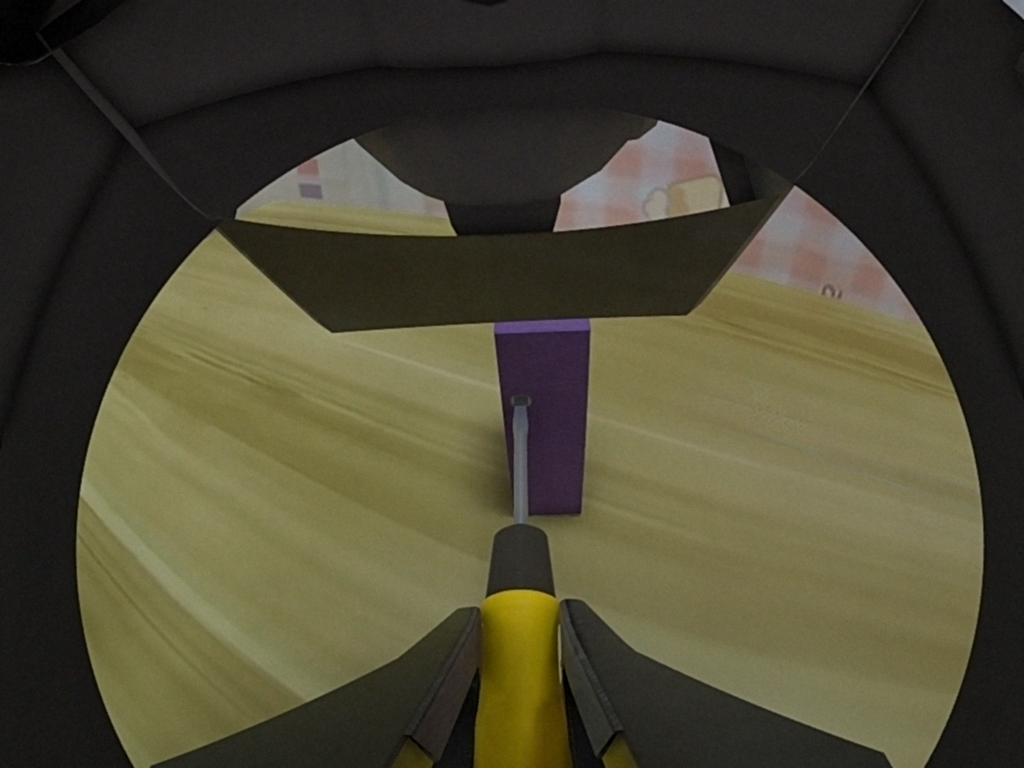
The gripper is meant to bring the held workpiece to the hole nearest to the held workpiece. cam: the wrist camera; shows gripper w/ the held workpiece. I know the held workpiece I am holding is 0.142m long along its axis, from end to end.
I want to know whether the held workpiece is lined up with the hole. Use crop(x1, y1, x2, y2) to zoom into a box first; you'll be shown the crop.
crop(480, 350, 610, 480)
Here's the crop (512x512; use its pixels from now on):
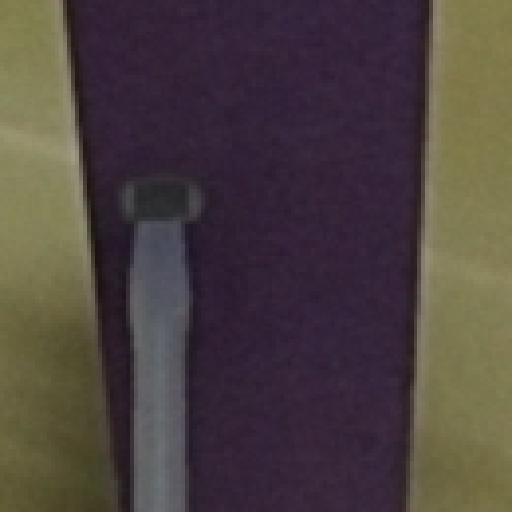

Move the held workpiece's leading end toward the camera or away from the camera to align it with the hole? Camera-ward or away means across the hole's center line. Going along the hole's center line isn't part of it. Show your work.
Leading end at (159, 223), hole at (159, 200)
Gap along the axis ≈ 6.3 mm
Pushed straight in, it lands at (160, 167)
Its miss has a component of 33.8 px toward the camera
Scale that way ≈ 9.31 px/mm
Offset = 33.8 / 9.31 = 3.6 mm
Answer: away

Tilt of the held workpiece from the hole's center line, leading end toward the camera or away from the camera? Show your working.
Leading end at (159, 223)
20 mm back along its center line: (160, 420)
If it were straight, that would be at (156, 425)
The difference has a component of 5.7 px toward the camera
At about 9.39 px/mm, that's 5.7 / 9.39 = 0.6 mm
Its rear end leans asin(0.6 / 20) = 2° that way, so its leading end points away from the camera
Answer: away

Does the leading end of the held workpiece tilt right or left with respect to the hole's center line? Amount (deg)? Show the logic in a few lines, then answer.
Leading end at (159, 223)
20 mm back along its center line: (160, 420)
If it were straight, that would be at (156, 425)
The difference has a component of 3.3 px right
At about 14.58 px/mm, that's 3.3 / 14.58 = 0.2 mm
Its rear end leans asin(0.2 / 20) = 1° that way, so its leading end points left
Answer: 1° left
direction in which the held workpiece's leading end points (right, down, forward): [0.01, -0.64, 0.77]
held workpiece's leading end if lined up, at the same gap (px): (159, 257)
